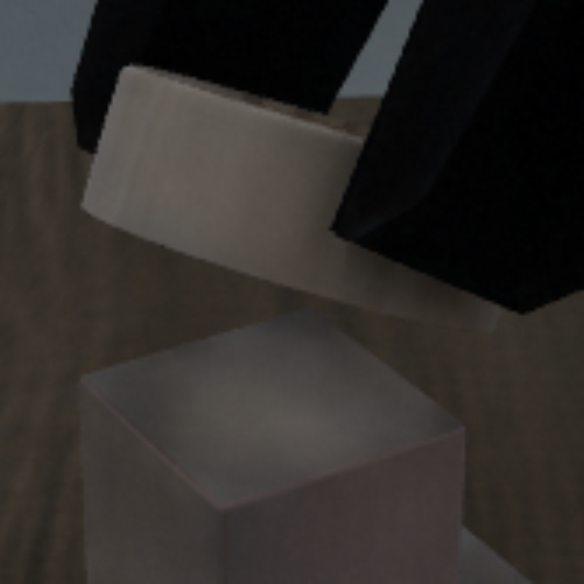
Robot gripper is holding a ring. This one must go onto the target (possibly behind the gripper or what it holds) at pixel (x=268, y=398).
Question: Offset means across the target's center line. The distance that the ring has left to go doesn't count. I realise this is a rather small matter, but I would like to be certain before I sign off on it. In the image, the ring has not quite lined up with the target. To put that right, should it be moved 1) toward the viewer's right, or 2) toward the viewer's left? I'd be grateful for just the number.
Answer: 2
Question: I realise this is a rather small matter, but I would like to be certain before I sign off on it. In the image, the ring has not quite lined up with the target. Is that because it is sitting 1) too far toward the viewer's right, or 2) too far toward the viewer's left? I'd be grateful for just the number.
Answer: 1
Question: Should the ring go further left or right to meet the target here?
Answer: left
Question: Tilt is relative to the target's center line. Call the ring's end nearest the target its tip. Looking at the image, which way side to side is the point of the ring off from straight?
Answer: Left
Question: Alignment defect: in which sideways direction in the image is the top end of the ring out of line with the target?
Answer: Right
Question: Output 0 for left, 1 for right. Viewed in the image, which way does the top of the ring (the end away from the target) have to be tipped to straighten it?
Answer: 0
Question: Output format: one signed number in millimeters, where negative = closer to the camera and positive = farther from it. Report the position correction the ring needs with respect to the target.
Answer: 1.2
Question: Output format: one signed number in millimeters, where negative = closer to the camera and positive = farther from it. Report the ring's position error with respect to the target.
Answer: -1.2
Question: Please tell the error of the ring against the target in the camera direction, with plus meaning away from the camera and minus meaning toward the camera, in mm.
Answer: -1.2 mm
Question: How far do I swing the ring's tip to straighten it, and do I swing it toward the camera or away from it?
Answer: 23°, away from the camera
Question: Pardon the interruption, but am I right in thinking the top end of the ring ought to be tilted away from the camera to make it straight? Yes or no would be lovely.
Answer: No
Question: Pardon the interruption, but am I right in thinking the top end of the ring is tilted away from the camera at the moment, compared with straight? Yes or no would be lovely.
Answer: Yes
